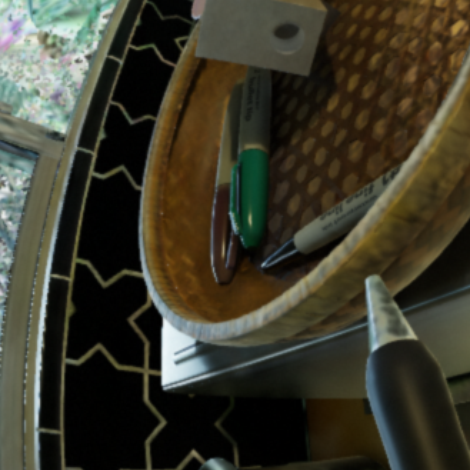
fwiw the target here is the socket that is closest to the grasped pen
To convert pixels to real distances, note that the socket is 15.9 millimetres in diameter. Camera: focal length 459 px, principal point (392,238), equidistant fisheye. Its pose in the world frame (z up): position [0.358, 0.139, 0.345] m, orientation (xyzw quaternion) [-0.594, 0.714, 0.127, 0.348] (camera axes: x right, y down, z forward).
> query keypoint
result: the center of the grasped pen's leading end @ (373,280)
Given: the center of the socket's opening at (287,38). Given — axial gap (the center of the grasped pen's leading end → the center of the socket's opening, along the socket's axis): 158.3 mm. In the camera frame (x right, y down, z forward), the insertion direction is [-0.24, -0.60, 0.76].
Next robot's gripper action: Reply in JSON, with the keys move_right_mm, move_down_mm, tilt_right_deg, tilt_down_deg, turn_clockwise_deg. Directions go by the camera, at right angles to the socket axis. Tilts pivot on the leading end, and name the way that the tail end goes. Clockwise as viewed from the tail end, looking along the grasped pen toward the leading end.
{"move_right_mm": -7.1, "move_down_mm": -4.7, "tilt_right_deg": -1, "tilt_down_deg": -7, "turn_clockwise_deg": 0}
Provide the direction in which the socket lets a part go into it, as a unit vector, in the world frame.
[0.84, 0.48, -0.26]
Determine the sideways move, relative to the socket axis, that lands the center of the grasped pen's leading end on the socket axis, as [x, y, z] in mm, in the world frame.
[1.4, 2.0, 8.1]
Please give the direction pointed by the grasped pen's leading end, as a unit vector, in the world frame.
[0.89, 0.42, -0.16]
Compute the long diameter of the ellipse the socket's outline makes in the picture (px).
35 px
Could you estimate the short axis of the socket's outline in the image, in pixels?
32 px
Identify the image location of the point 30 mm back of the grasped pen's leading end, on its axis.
(427,451)
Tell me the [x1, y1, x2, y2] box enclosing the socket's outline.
[270, 21, 304, 54]
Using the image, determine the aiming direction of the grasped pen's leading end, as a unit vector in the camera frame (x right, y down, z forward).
[-0.26, -0.69, 0.68]
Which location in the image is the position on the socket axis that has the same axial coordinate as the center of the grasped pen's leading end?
(327,265)
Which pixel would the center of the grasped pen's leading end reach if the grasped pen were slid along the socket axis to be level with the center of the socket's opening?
(303,46)
